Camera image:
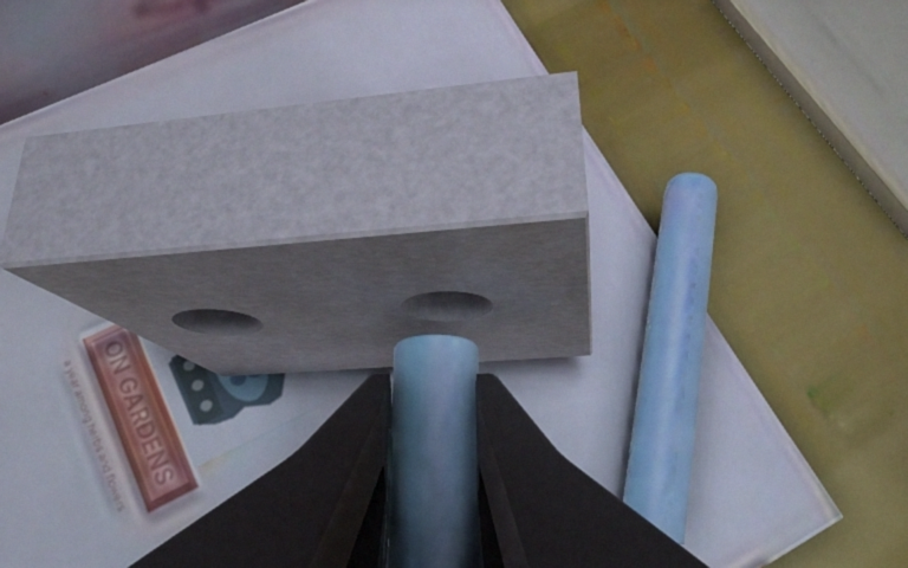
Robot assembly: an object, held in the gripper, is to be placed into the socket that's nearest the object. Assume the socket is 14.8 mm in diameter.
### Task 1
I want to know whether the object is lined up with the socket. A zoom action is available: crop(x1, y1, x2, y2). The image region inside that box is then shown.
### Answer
crop(220, 178, 610, 568)
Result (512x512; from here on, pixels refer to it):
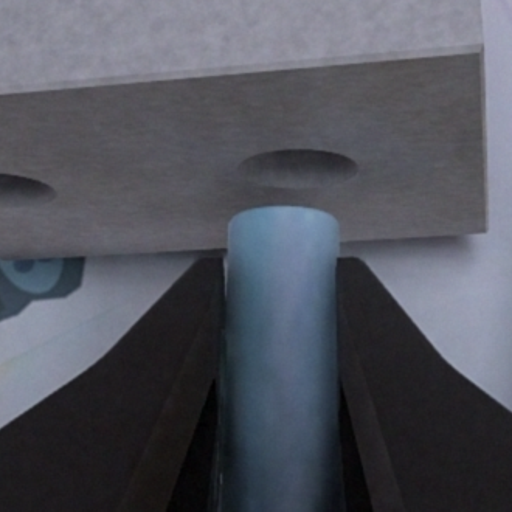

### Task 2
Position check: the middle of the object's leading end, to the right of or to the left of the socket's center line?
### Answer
Left

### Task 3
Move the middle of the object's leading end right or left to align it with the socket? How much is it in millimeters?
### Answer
Right, 1.8 mm

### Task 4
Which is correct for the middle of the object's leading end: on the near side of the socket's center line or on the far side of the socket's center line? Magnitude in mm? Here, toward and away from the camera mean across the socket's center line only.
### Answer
Far side, 4.2 mm

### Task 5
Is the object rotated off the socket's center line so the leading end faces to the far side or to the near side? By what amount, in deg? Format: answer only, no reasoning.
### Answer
Far side, 0.4°
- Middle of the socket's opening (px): (298, 169)
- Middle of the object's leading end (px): (283, 221)
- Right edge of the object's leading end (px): (339, 221)
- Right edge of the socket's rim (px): (358, 169)
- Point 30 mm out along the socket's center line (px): (300, 424)
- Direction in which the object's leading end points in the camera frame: [0.00, -0.93, 0.36]
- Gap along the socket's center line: 5.3 mm
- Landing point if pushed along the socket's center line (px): (283, 180)
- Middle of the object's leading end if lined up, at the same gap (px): (298, 211)
